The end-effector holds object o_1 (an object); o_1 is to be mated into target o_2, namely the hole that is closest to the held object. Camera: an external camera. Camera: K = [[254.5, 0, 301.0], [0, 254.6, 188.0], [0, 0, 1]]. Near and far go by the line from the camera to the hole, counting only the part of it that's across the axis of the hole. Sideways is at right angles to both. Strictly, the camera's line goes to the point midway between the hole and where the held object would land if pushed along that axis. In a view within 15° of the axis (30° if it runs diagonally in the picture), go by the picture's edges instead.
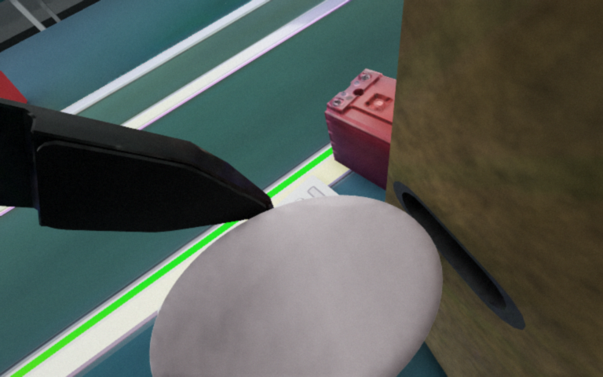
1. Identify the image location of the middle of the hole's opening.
(445, 243)
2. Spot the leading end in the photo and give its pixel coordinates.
(430, 236)
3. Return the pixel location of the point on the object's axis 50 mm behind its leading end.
(243, 313)
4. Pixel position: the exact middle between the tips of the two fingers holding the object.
(296, 295)
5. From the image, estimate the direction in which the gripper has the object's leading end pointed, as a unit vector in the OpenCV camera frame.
[0.91, -0.41, -0.08]
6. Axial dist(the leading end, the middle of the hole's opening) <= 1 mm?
No
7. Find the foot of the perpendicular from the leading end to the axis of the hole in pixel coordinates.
(425, 255)
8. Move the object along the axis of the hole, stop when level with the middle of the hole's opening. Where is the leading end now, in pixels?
(453, 223)
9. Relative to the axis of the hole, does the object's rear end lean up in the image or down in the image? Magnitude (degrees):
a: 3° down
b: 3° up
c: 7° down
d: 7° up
d
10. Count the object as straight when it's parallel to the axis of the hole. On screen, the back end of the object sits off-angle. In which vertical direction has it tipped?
Up
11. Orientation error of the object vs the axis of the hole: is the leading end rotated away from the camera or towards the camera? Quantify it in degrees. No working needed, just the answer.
Towards, 5°
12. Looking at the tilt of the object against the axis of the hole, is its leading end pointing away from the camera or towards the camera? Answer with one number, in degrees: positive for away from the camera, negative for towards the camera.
-5
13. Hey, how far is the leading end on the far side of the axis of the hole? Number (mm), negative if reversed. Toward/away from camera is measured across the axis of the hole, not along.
-11
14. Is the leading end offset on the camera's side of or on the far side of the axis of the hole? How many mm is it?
Camera's side, 11 mm
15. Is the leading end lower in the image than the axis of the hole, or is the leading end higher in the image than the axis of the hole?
Higher
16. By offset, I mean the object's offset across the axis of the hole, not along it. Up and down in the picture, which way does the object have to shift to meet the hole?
Down
